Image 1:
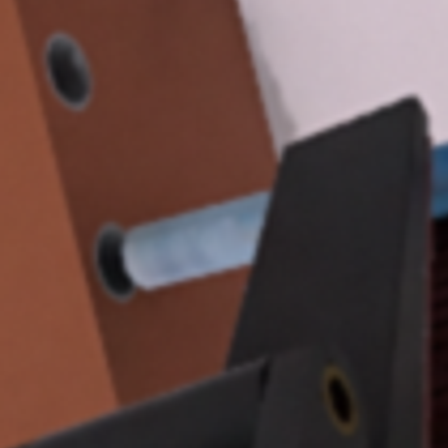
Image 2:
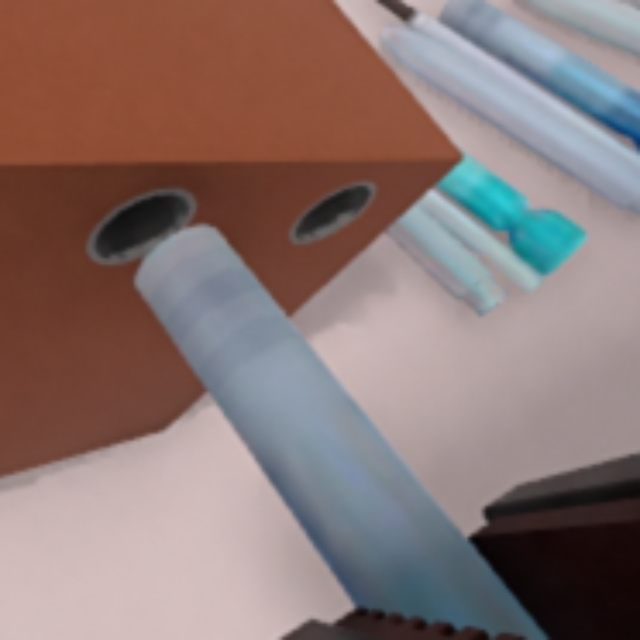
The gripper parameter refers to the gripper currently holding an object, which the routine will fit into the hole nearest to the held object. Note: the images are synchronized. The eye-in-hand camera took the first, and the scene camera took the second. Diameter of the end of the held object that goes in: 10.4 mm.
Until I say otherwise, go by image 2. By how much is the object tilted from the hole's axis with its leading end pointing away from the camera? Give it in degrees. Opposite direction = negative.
4

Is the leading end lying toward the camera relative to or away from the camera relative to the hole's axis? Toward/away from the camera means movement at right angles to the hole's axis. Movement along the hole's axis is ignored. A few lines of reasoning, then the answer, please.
Image 2: leading end at (177, 260), hole at (142, 228)
Image 1: leading end at (143, 257), hole at (117, 262)
Let g be the gap along the axis, d the offset away from image 2's camera, and s the offset to the right in image 2
s ≈ 1.7 mm
In image 2 it looks 4.9 mm out along the axis: 0.88 g + 0.47 d - 0.01 s = 4.9
In image 1 it looks 0.2 mm across the axis (down is positive): -0.75 d - 0.66 s = 0.2
Solving: g = 6.5 mm, d = -1.8 mm
So: Toward

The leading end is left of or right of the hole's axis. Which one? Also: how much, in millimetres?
1.7 mm right

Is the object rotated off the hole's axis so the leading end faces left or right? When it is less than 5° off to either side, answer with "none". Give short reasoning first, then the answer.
Leading end at (177, 260)
30 mm back along its center line: (361, 507)
If it were straight, that would be at (326, 530)
The difference has a component of 40.9 px right
At about 11.53 px/mm, that's 40.9 / 11.53 = 3.5 mm
Its tail end leans asin(3.5 / 30) = 7° that way, so its leading end points left
So: Left
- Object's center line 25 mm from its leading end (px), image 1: (268, 224)
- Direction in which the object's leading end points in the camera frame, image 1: [-0.89, 0.25, 0.37]
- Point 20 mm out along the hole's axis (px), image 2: (224, 382)
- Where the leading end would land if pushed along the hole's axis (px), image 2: (152, 214)
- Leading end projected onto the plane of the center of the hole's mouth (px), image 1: (110, 265)
